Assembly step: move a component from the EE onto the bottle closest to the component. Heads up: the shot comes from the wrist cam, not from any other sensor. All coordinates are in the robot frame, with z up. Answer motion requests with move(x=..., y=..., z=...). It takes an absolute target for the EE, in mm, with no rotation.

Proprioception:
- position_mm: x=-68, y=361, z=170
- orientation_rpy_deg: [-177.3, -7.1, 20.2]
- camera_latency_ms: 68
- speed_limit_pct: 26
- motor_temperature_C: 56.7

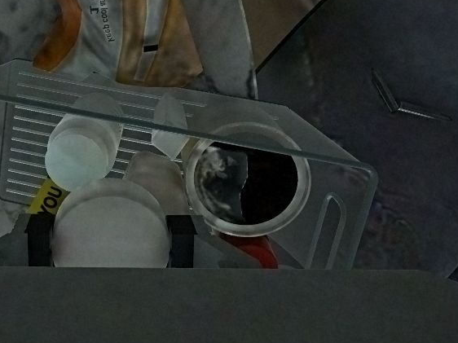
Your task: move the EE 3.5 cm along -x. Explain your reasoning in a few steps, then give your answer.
Now at x=-68, y=361, z=170
Move by x=-35, y=0, z=0
x: -68 - 35 = -103
y: 361 + 0 = 361
z: 170 + 0 = 170
=> move(x=-103, y=361, z=170)
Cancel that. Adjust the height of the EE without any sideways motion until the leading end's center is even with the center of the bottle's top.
move(x=-68, y=361, z=83)
